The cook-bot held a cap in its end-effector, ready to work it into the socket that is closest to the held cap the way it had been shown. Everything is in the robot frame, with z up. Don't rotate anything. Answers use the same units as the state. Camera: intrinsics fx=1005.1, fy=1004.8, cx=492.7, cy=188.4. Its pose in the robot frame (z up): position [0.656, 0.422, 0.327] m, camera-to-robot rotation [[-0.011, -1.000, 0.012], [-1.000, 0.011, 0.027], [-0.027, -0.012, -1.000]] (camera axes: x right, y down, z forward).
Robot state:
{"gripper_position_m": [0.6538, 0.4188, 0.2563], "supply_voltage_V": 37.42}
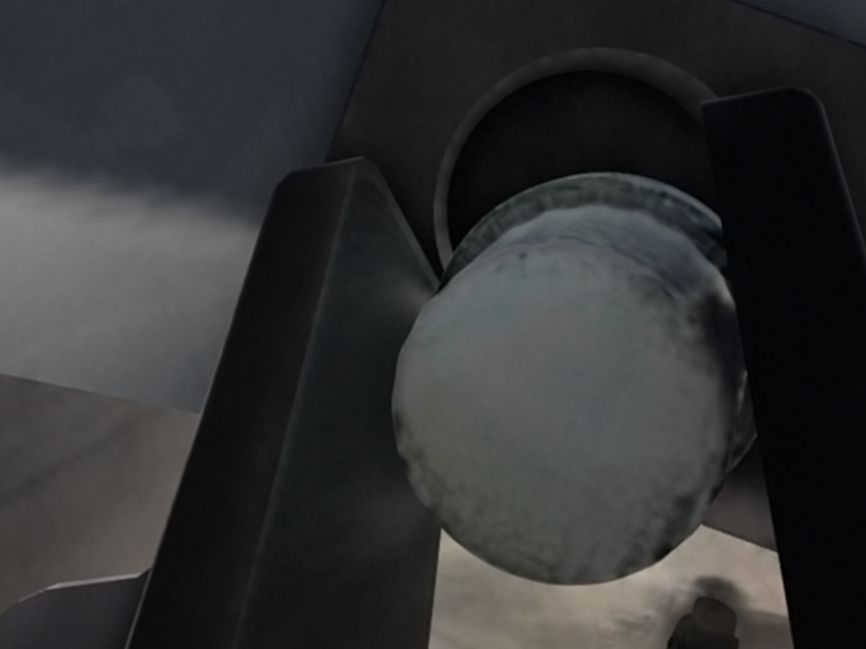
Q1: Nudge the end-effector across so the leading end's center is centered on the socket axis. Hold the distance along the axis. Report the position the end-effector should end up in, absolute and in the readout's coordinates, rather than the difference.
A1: [0.6631, 0.4188, 0.2563]

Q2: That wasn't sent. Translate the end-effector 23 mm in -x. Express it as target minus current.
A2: [-0.0230, 0.0000, 0.0000]

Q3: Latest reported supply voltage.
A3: 37.42 V
